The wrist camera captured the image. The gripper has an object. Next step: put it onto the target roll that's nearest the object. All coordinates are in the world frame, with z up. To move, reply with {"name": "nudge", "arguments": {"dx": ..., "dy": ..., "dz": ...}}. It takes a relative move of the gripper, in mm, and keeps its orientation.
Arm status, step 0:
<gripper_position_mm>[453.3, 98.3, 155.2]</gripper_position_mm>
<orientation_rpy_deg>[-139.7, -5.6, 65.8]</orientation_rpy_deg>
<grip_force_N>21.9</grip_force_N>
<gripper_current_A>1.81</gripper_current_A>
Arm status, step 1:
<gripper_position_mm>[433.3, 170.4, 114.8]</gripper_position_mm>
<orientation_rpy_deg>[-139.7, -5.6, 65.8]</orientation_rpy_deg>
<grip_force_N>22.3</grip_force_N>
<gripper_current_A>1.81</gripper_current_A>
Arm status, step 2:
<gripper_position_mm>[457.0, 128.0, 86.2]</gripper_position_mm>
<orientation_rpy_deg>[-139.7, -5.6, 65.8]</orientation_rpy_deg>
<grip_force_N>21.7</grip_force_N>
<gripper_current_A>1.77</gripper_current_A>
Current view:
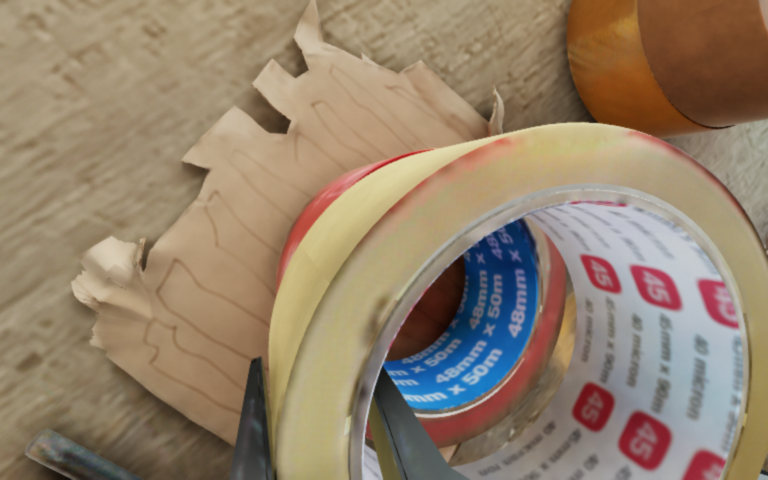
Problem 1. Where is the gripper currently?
[457.0, 128.0, 86.2]
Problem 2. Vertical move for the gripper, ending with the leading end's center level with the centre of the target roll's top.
{"name": "nudge", "arguments": {"dx": 0.0, "dy": 0.0, "dz": -24.7}}
